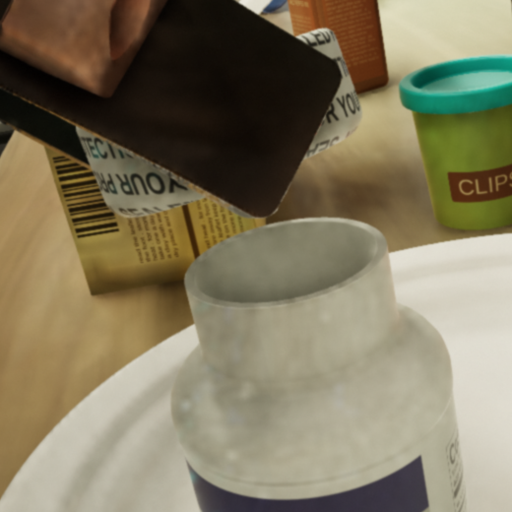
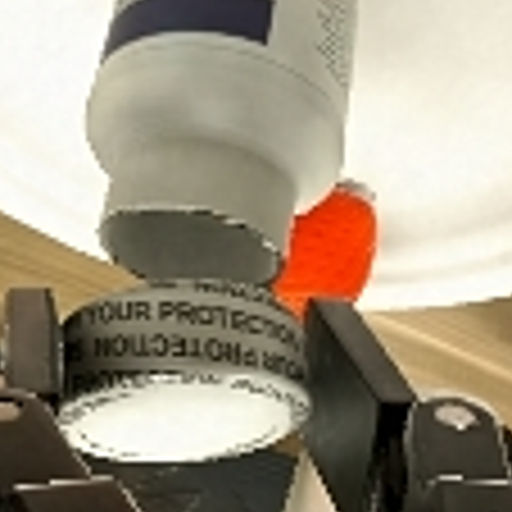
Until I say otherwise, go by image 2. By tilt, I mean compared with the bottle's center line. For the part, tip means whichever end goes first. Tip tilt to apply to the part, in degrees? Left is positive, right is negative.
-14.9°
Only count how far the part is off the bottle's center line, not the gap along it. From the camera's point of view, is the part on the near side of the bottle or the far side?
The near side.
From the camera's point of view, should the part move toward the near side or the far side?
Toward the far side.
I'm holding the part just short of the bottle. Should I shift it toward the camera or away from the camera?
I should shift it away from the camera.
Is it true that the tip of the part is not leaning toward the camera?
Yes
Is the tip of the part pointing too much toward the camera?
No
